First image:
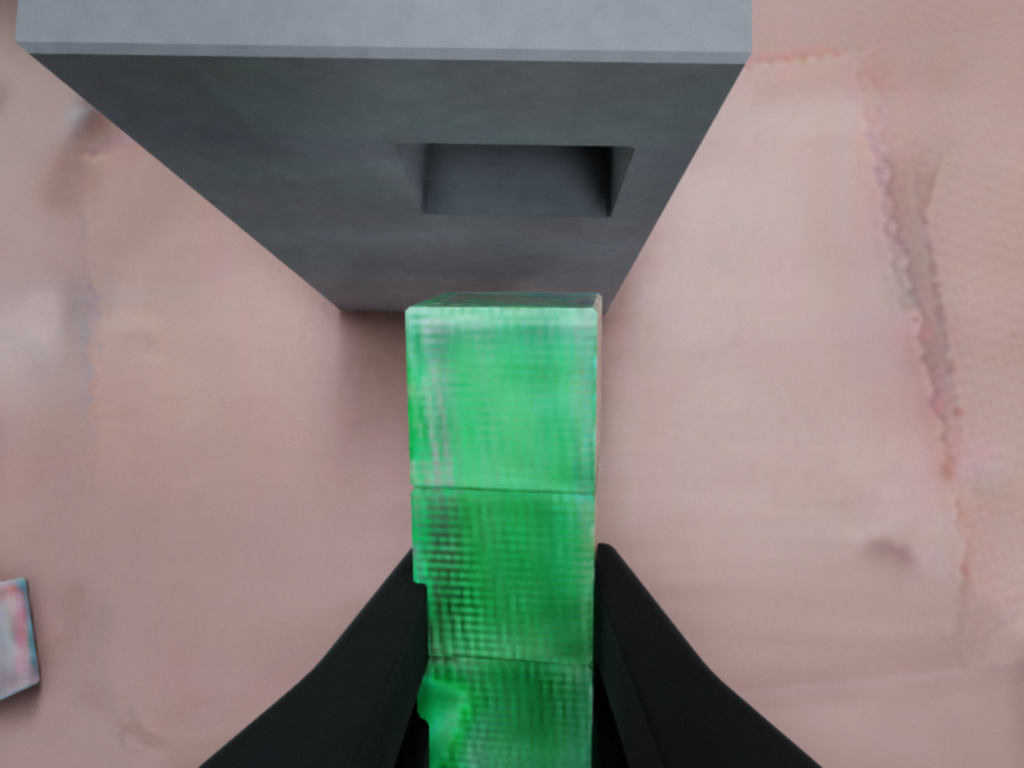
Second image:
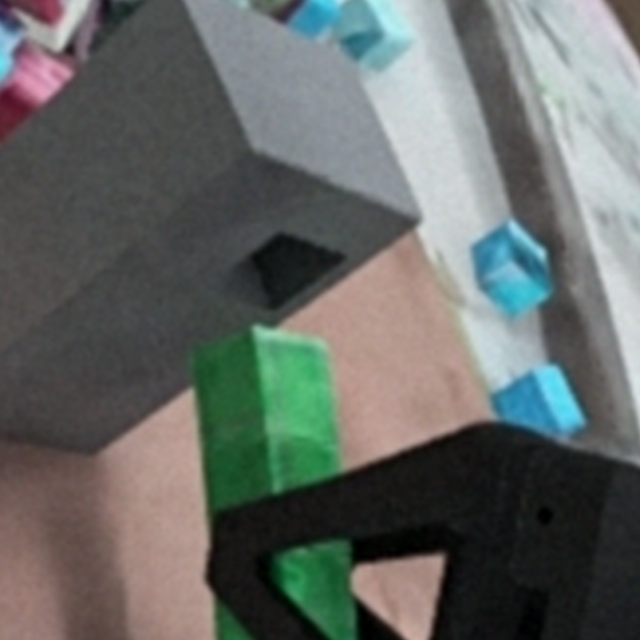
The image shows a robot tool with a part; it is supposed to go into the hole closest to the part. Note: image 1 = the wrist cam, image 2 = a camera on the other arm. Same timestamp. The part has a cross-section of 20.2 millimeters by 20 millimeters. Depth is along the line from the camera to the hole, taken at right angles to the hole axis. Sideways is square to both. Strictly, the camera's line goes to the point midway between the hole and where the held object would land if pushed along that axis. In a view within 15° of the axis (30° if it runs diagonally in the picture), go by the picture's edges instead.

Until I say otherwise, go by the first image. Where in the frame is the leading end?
(511, 299)
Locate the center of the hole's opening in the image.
(515, 184)
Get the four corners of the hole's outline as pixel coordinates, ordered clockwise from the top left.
(393, 142), (635, 146), (610, 217), (422, 214)
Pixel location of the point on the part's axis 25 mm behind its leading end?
(513, 505)
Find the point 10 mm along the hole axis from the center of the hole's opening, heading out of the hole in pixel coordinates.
(513, 279)
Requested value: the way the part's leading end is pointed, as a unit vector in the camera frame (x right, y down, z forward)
[-0.01, -0.98, -0.19]
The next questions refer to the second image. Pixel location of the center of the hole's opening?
(277, 273)
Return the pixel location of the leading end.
(257, 344)
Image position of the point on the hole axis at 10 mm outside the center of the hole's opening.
(295, 319)
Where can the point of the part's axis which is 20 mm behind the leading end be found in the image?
(269, 450)
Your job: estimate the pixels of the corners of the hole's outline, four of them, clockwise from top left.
(203, 289), (280, 230), (350, 257), (274, 311)
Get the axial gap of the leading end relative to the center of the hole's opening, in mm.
10.0
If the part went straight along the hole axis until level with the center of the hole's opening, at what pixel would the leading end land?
(240, 299)
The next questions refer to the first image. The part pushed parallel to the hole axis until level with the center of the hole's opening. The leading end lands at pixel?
(513, 214)
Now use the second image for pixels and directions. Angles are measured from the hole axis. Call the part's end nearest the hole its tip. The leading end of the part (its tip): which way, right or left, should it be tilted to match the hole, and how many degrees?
Left, 13°
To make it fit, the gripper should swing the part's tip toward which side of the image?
Left
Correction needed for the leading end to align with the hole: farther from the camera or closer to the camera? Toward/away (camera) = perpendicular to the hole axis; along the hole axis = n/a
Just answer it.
closer
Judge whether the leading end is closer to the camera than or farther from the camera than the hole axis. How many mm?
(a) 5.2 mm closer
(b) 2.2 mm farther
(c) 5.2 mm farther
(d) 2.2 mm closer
c
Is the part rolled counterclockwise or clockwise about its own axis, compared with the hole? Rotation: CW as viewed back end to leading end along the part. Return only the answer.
counterclockwise
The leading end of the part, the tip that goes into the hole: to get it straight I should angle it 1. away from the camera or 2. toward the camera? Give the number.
1
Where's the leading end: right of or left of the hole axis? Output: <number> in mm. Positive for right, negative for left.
-8.8
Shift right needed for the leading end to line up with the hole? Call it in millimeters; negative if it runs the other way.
8.8
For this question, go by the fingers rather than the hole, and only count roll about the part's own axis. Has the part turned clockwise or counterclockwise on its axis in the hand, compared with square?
counterclockwise
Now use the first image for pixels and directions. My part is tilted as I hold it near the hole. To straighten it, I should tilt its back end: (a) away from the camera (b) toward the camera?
b
